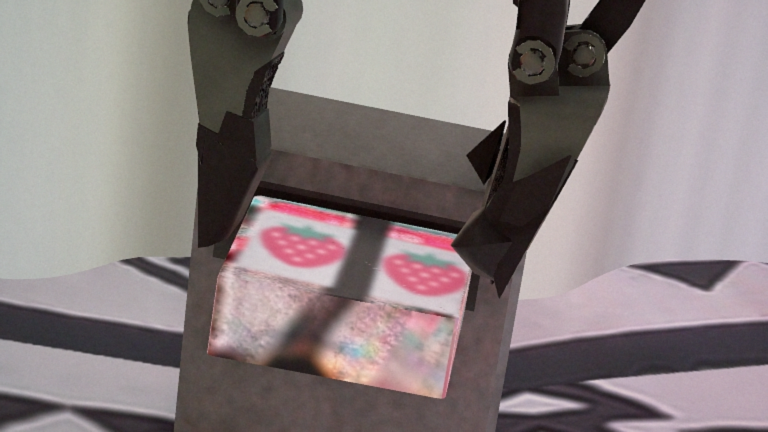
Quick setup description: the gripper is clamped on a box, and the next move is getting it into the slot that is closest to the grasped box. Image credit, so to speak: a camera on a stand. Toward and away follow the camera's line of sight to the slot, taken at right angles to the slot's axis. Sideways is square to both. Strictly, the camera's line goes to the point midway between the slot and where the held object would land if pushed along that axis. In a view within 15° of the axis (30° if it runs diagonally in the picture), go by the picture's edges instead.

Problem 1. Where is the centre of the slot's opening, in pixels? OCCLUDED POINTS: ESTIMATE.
(347, 242)
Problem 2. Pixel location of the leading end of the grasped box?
(360, 251)
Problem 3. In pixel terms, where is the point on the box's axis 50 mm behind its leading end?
(319, 320)
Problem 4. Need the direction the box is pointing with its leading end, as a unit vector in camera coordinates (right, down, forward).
[0.16, -0.27, 0.95]
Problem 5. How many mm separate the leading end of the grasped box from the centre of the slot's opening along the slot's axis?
6.7 mm
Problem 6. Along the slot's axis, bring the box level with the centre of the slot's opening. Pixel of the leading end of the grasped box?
(366, 240)
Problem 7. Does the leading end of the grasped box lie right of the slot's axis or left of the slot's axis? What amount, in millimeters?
Right, 3.6 mm
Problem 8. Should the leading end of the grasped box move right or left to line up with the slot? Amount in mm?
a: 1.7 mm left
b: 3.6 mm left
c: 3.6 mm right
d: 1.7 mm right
b
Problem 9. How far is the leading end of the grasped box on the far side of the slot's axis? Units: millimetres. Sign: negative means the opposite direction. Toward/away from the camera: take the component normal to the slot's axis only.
-2.7
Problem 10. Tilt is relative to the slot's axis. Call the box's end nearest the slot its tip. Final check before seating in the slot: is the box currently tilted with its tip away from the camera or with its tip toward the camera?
It is tilted with its tip 8° away from the camera.
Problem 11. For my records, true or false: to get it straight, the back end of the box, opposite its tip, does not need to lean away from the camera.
False
